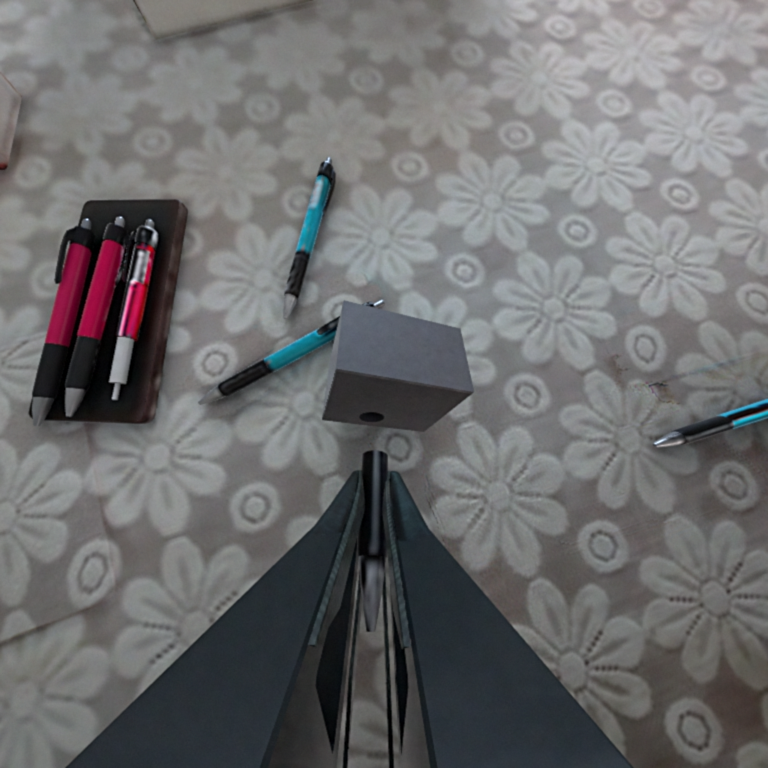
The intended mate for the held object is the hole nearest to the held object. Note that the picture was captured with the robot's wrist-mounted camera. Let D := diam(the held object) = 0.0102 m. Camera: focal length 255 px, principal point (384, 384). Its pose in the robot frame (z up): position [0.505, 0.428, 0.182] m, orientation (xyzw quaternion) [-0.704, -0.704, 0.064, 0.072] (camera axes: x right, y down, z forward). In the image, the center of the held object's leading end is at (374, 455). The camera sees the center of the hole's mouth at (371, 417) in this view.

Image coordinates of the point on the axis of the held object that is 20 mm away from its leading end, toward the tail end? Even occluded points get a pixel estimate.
(373, 511)

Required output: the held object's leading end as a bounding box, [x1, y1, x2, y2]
[361, 450, 387, 461]

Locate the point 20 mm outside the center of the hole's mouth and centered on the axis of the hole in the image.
(370, 462)

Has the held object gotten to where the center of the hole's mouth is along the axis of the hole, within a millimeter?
no

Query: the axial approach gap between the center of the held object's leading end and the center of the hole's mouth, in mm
18.7

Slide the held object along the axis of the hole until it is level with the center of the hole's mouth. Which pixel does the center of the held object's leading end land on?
(375, 412)

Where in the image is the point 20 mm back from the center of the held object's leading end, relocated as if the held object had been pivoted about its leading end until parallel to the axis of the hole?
(374, 513)

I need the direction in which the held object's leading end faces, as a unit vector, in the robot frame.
[-0.87, 0.01, -0.49]

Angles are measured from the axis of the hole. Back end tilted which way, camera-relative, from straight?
Toward the camera.

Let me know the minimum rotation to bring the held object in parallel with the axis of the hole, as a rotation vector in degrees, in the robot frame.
[0, 9, 0]

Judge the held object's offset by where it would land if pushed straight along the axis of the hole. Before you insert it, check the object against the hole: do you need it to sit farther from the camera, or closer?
Farther

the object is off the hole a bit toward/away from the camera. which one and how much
toward, 5.6 mm

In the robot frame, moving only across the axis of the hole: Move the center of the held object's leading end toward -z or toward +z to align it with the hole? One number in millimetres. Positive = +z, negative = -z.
-5.2

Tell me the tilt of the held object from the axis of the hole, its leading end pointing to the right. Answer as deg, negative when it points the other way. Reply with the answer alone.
1

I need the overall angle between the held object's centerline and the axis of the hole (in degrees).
9
